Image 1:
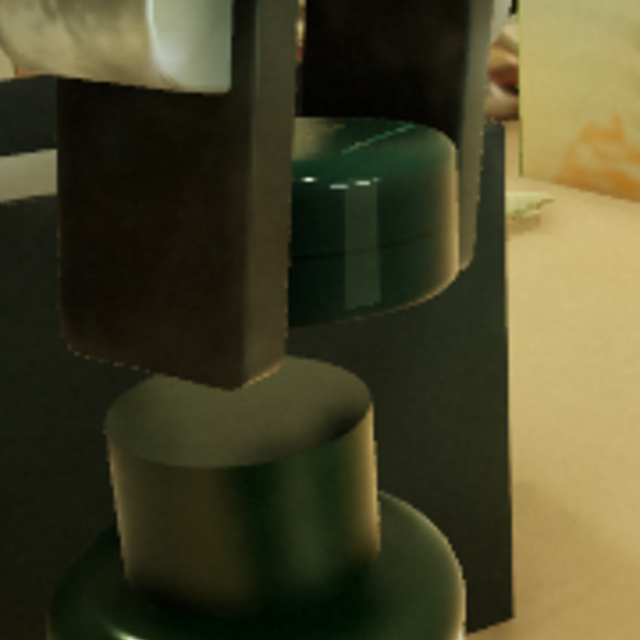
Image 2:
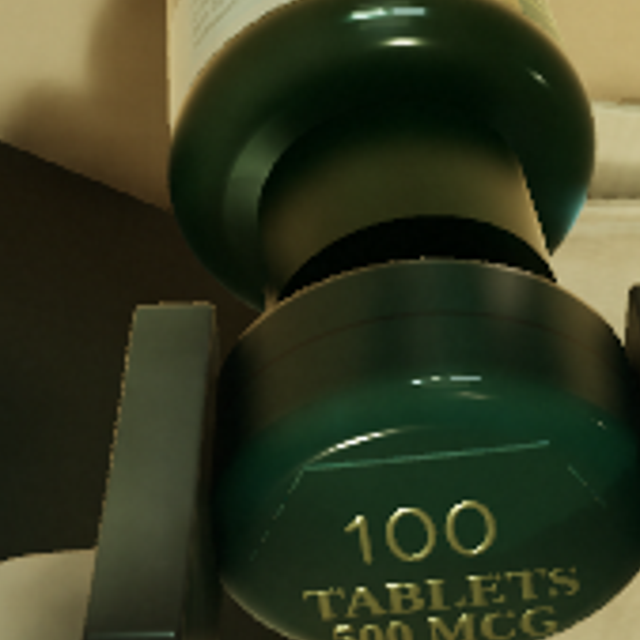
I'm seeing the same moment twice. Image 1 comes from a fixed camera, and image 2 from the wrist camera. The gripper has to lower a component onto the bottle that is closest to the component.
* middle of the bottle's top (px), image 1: (238, 406)
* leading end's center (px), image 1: (279, 281)
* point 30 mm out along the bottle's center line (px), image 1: (213, 151)
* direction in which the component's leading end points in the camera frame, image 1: [0.05, 0.96, 0.27]
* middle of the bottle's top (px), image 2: (415, 326)
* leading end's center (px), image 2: (422, 402)
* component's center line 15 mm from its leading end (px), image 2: (436, 541)
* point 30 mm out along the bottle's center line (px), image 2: (465, 573)
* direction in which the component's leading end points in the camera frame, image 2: [-0.04, -0.58, 0.81]
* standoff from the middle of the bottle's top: 15.4 mm
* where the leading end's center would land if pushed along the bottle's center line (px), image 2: (400, 286)
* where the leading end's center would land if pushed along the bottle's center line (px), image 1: (290, 408)
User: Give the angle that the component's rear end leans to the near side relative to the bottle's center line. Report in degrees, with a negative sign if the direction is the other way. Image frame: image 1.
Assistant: -5
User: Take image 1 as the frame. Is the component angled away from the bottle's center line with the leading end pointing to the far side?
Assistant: no
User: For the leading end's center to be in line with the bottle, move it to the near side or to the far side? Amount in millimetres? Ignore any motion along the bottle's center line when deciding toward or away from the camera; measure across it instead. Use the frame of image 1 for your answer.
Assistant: far side, 2.1 mm
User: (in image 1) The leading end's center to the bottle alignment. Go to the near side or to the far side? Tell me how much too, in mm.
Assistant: far side, 2.1 mm
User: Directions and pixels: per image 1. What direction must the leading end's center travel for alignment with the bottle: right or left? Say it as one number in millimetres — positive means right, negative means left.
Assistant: -5.9
